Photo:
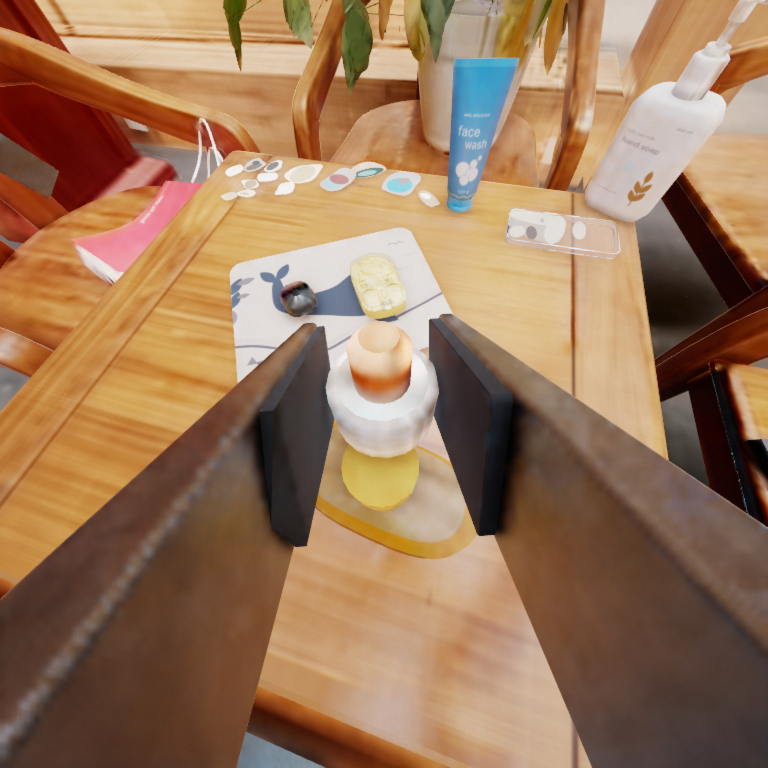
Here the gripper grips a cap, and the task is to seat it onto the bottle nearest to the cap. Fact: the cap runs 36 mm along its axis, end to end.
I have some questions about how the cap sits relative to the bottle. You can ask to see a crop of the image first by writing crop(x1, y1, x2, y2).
crop(240, 290, 540, 590)
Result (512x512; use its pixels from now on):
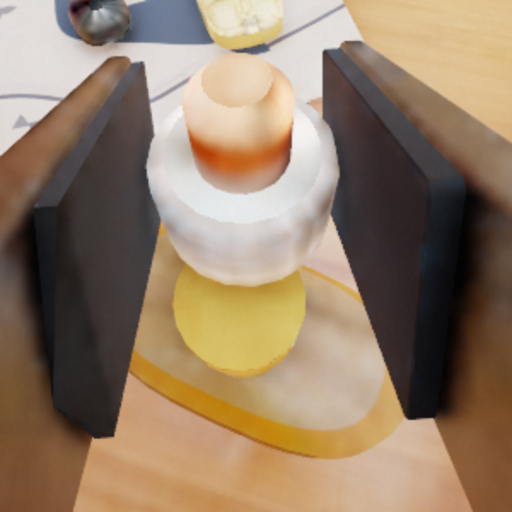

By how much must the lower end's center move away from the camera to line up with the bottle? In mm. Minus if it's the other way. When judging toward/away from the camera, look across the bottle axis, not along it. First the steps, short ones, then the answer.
Lower end at [246, 206], bottle at [239, 299]
Gap along the axis ≈ 7.5 mm
Pushed straight on, it lands at [247, 220]
Its miss has a component of 76.7 px farther from the camera
Scale that way ≈ 5.01 px/mm
Offset = 76.7 / 5.01 = 15.3 mm
Answer: -15.3

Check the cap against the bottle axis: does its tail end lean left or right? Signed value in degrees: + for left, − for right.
-1

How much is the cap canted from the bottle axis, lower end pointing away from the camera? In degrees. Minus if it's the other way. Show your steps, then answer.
If it were straight, the cap would be seen about 22° from end-on
It's seen about 27° from end-on
Its tail end leans 27 - 22 = 5° farther from the camera, so its lower end points closer to the camera
Answer: -5

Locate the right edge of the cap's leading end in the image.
[327, 194]

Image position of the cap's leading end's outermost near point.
[259, 285]

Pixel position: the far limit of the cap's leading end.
[235, 139]

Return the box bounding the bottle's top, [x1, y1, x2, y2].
[172, 235, 305, 370]

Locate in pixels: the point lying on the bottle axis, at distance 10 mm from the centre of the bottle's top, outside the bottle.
[236, 287]

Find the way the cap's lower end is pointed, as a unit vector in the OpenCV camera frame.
[0.04, 0.53, 0.85]
